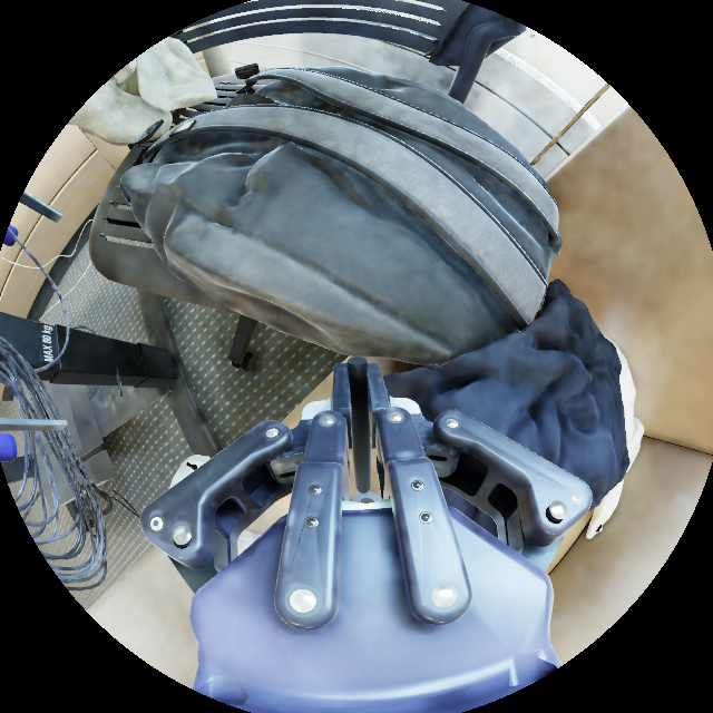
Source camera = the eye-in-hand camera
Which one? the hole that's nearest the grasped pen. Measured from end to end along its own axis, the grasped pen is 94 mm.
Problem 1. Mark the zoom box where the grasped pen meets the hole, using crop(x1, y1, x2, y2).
crop(310, 440, 430, 560)
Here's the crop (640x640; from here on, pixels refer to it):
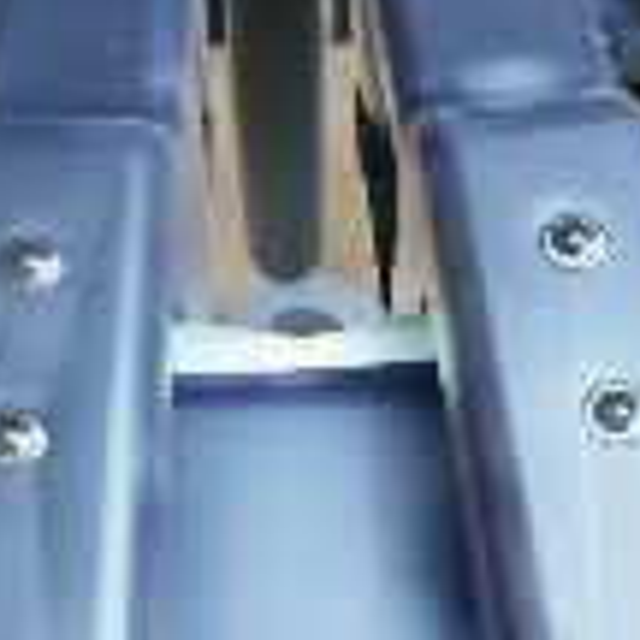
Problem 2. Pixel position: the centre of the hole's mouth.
(307, 340)
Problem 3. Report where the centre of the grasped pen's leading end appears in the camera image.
(286, 259)
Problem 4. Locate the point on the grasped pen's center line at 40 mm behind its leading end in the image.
(275, 37)
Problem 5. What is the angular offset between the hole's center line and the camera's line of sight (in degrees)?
36°
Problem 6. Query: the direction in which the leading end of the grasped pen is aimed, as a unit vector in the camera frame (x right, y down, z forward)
[0.05, 0.92, 0.39]
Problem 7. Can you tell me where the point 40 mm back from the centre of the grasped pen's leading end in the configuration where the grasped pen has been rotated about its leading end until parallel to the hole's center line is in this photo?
(327, 30)
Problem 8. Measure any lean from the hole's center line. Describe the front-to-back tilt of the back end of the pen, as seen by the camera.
Leaning toward the camera
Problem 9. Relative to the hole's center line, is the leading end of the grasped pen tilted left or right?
Right
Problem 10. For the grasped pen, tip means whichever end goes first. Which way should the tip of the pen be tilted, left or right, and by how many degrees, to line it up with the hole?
Left, 8 degrees
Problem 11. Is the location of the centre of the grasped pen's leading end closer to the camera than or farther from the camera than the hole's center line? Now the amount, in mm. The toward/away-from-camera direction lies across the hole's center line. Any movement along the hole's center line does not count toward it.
Closer, 1.0 mm
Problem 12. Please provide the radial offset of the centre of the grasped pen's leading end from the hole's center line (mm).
4.9 mm
